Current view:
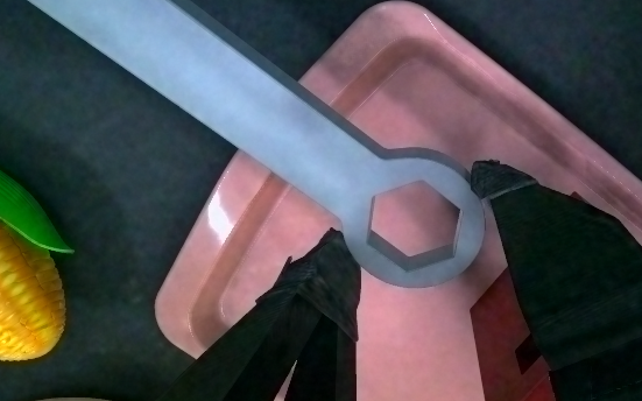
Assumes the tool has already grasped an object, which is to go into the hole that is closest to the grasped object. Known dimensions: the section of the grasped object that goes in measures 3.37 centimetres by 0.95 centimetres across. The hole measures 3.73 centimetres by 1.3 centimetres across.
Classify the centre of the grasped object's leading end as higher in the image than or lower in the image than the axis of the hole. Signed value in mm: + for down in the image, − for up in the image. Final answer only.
2
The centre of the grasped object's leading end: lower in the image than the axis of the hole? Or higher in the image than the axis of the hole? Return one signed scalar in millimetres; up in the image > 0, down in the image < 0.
-2
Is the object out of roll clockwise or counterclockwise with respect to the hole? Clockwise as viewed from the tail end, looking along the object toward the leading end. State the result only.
clockwise
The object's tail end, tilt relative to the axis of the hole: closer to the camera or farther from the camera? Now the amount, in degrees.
closer, 1°
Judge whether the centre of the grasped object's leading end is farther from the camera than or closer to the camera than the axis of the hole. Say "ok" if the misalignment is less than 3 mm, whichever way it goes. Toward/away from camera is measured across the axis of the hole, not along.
farther
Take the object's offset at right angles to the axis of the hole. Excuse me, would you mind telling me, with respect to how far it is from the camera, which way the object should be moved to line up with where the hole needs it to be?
Nearer the camera
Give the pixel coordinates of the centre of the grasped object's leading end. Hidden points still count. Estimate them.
[468, 258]
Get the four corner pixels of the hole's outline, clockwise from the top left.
[599, 259], [613, 278], [521, 376], [514, 350]
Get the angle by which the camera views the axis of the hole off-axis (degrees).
62°
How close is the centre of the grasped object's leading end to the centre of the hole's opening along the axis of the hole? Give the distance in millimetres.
31 mm
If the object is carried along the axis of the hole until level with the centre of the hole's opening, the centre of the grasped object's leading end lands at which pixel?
[550, 318]
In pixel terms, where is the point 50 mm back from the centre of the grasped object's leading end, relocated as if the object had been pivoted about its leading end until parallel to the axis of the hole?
[318, 148]
